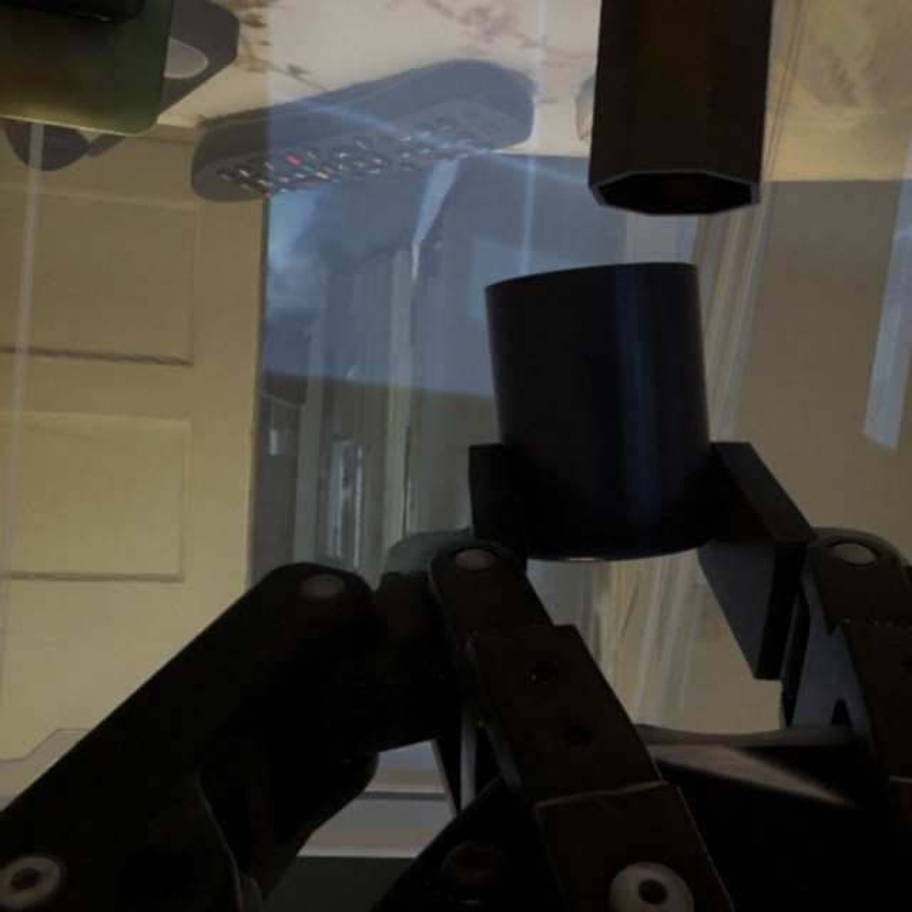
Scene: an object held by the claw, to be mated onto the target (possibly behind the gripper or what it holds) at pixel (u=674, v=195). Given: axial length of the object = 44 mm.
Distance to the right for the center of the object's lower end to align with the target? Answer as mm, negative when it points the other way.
12.8
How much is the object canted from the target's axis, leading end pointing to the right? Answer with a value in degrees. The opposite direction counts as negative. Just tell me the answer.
-8
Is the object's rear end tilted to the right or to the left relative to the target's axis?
Right
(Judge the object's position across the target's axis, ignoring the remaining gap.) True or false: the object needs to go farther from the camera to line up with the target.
True
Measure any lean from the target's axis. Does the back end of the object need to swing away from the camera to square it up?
No
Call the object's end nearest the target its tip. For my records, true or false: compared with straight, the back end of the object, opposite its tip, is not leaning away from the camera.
False
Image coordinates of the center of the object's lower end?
(589, 278)
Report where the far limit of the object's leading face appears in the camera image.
(591, 289)
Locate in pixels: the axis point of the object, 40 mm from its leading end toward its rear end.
(609, 523)
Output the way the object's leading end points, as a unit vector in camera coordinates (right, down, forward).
[-0.09, -0.99, -0.05]
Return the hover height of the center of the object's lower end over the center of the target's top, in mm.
15.0 mm
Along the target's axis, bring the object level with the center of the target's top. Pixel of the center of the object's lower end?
(595, 187)
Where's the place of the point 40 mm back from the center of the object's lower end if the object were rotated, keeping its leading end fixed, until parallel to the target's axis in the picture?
(572, 524)
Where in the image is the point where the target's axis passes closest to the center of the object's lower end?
(668, 286)
